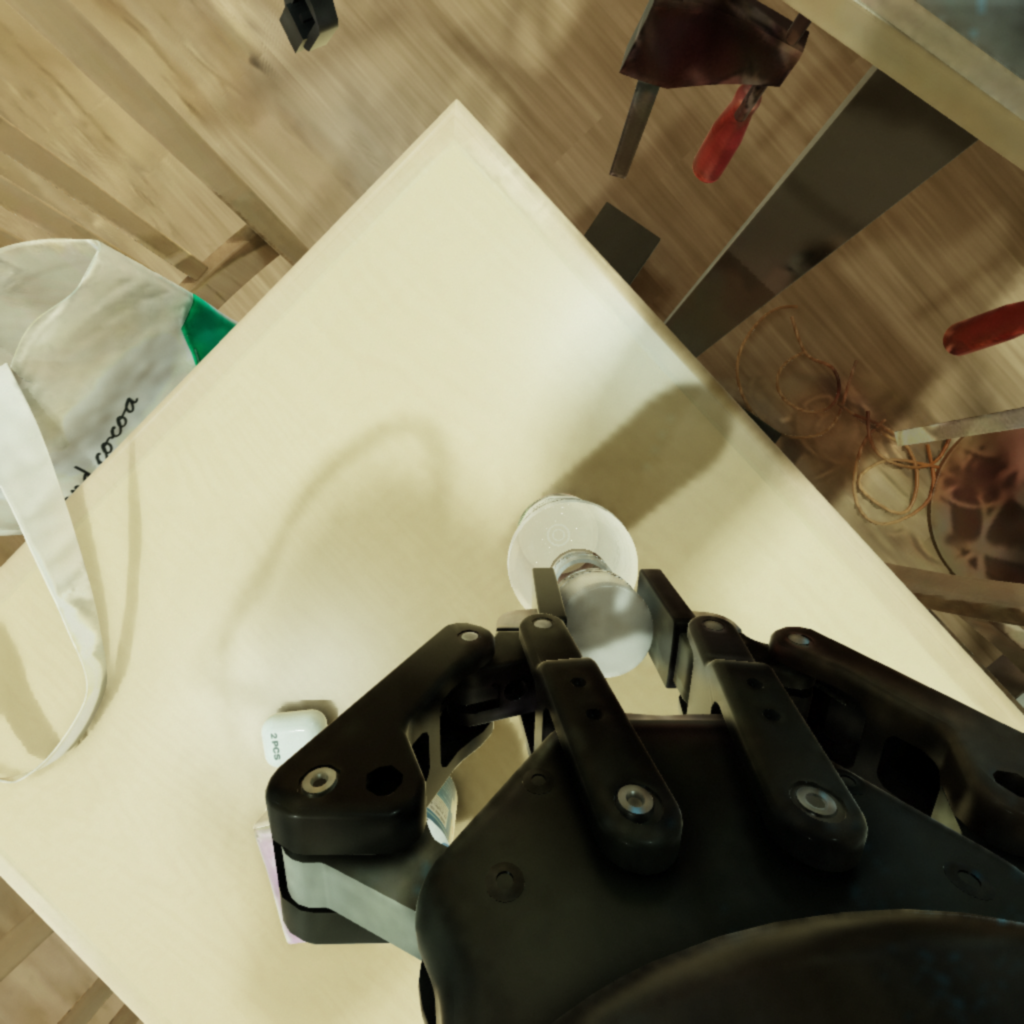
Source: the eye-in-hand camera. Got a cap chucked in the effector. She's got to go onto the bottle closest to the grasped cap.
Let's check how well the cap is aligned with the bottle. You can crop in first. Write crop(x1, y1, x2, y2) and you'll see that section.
crop(490, 540, 640, 690)
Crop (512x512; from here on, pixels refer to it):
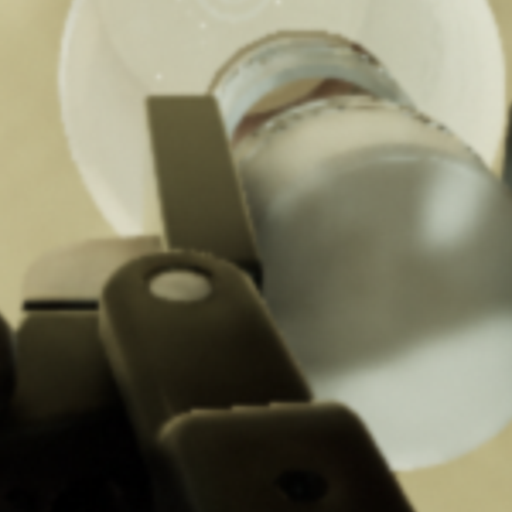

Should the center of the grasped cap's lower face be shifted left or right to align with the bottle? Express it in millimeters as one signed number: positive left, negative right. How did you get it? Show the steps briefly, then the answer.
Leading end at [350, 252], bottle at [319, 170]
Gap along the axis ≈ 20.8 mm
Pushed straight on, it lands at [328, 203]
Its miss has a component of 9.5 px right
Scale that way ≈ 8.71 px/mm
Offset = 9.5 / 8.71 = 1.1 mm
=> 1.1

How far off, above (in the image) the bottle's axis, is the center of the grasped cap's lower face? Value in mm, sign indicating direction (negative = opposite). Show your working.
Leading end at [350, 252], bottle at [319, 170]
Gap along the axis ≈ 20.8 mm
Pushed straight on, it lands at [328, 203]
Its miss has a component of 33.4 px down in the image
Scale that way ≈ 8.56 px/mm
Offset = 33.4 / 8.56 = 3.9 mm
=> -3.9

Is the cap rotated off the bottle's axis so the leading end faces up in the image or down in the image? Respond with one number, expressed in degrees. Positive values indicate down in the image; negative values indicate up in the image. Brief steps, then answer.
Leading end at [350, 252]
20 mm back along its center line: [390, 300]
If it were straight, that would be at [376, 312]
The difference has a component of 12.0 px up in the image
At about 10.79 px/mm, that's 12.0 / 10.79 = 1.1 mm
Its rear end leans asin(1.1 / 20) = 3° that way, so its leading end points down in the image
=> 3

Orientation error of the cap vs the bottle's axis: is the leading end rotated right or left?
left

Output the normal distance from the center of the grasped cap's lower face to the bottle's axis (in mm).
4.1 mm
